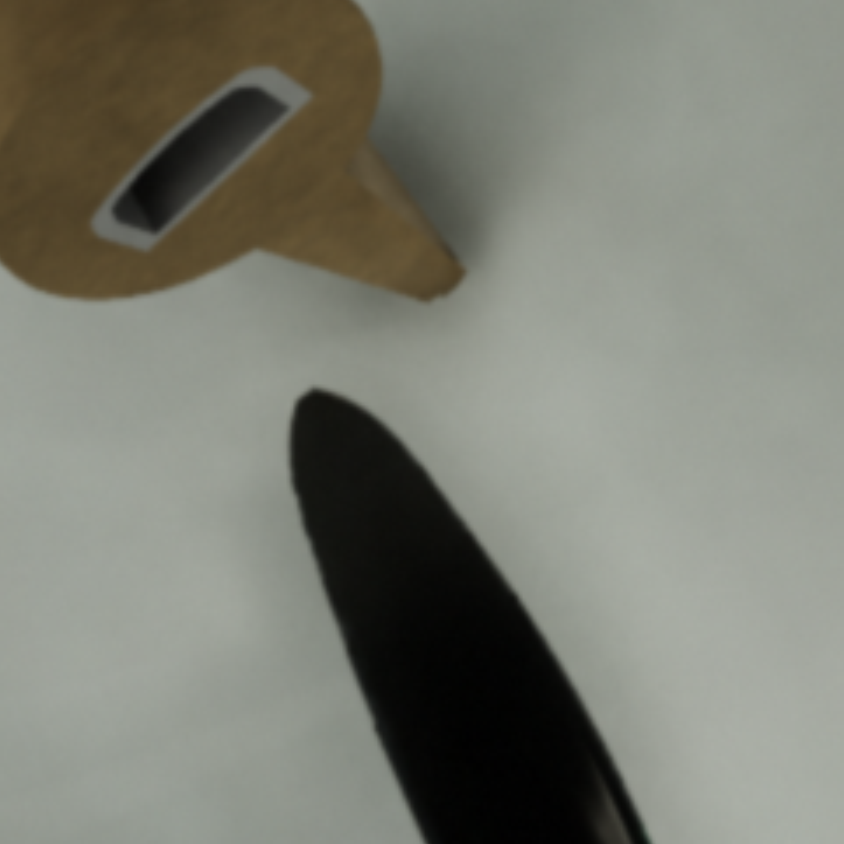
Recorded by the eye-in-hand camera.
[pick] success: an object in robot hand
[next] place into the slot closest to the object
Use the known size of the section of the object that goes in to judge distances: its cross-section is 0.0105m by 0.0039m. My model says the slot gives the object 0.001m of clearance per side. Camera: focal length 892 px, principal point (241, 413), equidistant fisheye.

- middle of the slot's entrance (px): (194, 160)
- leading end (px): (307, 395)
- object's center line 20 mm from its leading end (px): (445, 650)
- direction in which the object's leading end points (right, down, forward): [-0.42, -0.82, 0.38]
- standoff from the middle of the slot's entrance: 12 mm
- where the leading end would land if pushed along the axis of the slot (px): (233, 268)
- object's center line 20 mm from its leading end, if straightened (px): (451, 647)
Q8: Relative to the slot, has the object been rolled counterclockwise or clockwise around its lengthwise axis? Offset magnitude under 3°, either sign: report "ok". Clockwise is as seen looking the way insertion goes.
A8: clockwise
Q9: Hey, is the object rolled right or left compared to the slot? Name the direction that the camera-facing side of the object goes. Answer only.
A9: right
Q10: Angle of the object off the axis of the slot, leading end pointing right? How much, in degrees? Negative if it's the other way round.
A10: +1
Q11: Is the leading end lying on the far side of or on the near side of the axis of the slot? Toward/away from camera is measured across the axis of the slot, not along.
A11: far side
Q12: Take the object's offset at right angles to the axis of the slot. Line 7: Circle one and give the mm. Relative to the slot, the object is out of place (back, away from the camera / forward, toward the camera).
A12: Back, away from the camera, 14 mm
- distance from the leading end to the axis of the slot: 14 mm
